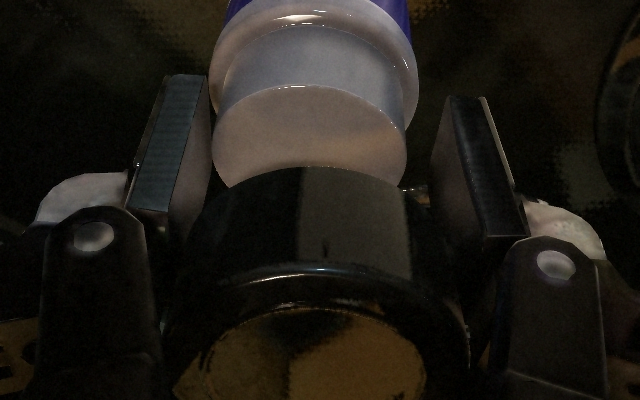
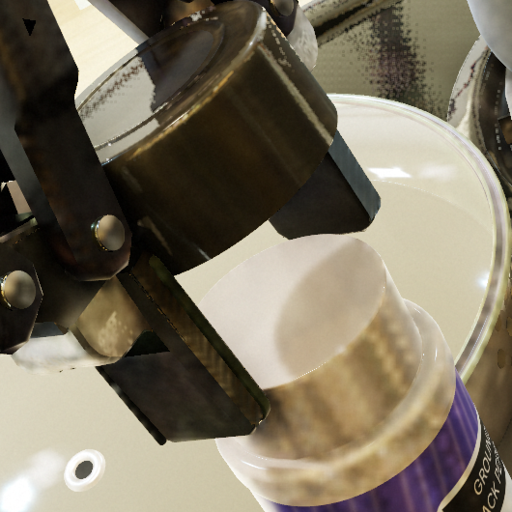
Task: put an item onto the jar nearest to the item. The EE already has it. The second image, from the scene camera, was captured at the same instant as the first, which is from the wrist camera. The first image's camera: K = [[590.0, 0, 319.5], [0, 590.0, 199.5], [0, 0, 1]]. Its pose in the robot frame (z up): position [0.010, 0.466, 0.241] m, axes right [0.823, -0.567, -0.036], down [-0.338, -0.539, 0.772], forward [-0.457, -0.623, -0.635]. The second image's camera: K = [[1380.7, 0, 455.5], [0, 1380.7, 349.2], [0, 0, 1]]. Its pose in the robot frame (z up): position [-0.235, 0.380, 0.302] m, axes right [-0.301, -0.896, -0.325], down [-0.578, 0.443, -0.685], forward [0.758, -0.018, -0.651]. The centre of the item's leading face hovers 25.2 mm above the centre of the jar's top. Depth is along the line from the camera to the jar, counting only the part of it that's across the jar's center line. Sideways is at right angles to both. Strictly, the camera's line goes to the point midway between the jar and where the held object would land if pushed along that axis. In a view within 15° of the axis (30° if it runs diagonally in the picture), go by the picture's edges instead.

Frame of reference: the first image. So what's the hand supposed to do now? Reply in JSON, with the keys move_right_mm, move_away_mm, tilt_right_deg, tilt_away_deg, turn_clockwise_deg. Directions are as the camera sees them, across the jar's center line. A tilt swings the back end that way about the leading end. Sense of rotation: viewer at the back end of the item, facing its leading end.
{"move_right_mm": -2.6, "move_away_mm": 0.1, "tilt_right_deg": -1, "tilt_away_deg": 12, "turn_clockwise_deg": 0}
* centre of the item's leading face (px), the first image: x=316, y=272
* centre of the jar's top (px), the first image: x=308, y=162
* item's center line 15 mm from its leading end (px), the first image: x=314, y=345
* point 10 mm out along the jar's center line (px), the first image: x=305, y=202
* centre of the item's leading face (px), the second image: x=223, y=186
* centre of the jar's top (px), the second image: x=282, y=307
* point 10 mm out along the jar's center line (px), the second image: x=257, y=265
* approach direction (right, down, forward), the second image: [0.33, 0.69, 0.65]
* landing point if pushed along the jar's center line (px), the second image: x=287, y=297
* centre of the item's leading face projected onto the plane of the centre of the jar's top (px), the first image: x=321, y=163
